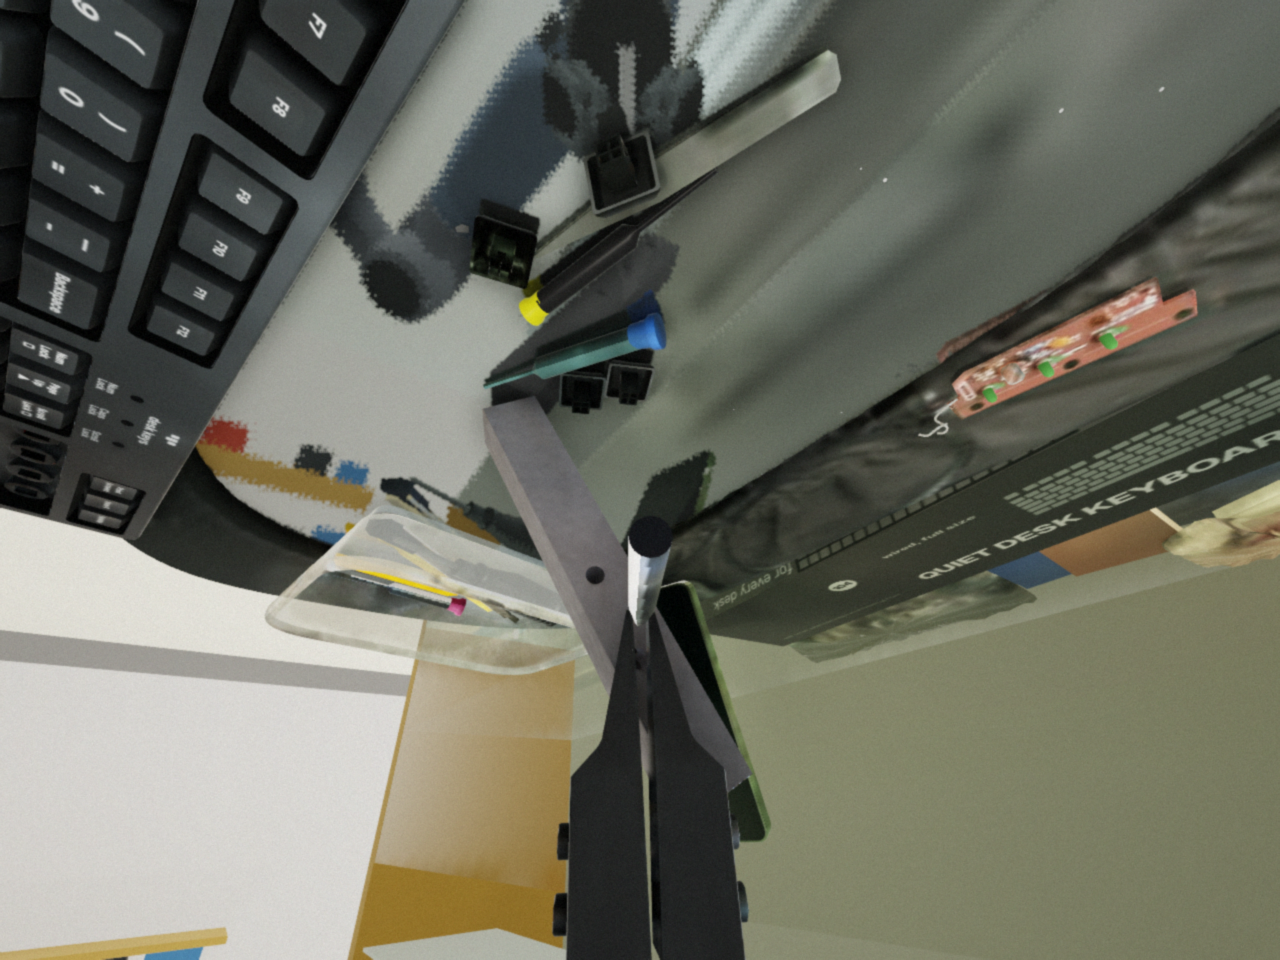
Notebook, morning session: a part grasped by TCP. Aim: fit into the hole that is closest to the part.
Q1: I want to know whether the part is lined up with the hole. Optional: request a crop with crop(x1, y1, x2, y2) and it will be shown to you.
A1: crop(550, 570, 690, 710)
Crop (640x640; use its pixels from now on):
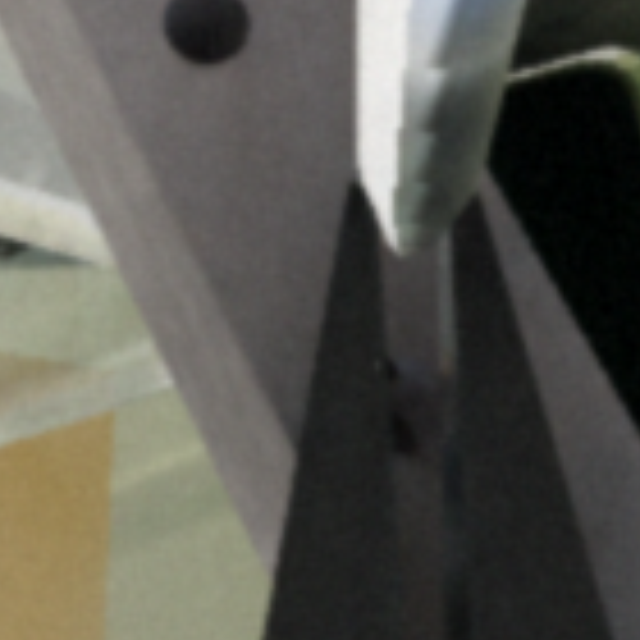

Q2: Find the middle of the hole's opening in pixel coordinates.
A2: (410, 406)

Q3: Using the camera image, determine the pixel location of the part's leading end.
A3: (413, 229)

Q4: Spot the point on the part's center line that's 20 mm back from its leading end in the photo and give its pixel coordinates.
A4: (422, 152)

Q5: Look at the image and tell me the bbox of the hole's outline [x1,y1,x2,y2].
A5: [364, 357, 457, 455]

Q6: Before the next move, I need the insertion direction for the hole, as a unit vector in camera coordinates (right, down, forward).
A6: [-0.20, 0.56, 0.80]

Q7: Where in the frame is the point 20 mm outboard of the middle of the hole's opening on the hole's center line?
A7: (483, 309)

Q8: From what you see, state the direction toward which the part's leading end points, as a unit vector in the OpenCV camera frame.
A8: [-0.02, 0.44, 0.90]

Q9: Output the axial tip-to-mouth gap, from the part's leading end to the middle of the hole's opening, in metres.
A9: 0.0251

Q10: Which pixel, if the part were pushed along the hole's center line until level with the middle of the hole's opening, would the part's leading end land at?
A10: (332, 361)

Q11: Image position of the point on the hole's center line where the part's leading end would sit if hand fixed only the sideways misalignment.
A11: (504, 281)

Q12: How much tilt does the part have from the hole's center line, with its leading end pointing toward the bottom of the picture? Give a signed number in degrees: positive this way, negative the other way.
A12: -9

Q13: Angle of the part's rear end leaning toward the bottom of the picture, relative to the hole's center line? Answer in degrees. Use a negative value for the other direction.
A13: 9

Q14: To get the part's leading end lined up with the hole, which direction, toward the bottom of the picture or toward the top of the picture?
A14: down

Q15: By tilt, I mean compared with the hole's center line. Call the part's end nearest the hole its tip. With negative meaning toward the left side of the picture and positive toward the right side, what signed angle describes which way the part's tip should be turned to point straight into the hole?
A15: -10°
